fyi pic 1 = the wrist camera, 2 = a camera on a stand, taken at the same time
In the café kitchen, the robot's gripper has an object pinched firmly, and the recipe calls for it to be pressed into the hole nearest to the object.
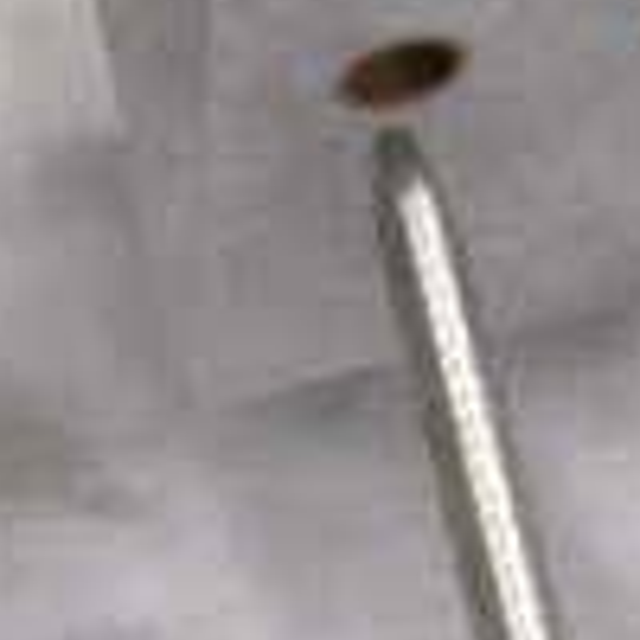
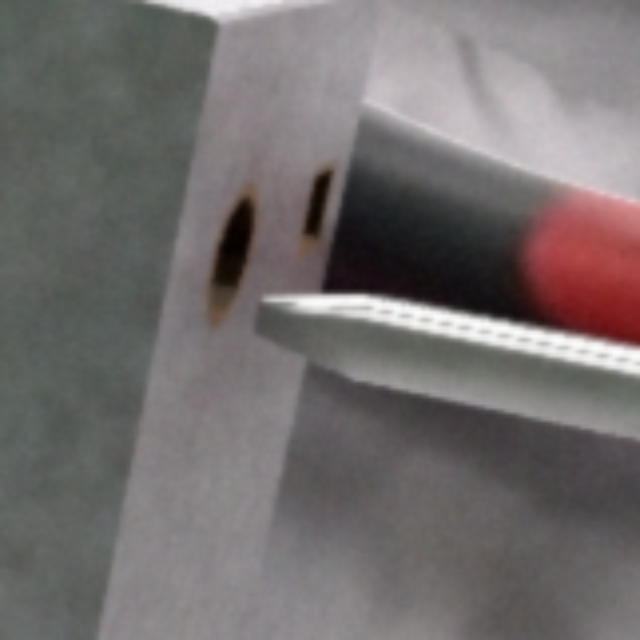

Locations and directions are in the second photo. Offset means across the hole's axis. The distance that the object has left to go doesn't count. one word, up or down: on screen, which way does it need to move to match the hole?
up

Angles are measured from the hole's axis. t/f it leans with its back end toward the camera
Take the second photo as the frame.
true

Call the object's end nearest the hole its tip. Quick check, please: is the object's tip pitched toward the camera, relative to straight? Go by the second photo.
No

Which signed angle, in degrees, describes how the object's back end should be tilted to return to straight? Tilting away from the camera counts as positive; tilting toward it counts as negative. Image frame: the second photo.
+3.1°

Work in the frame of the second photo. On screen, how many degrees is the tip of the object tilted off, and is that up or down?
3.6°, down
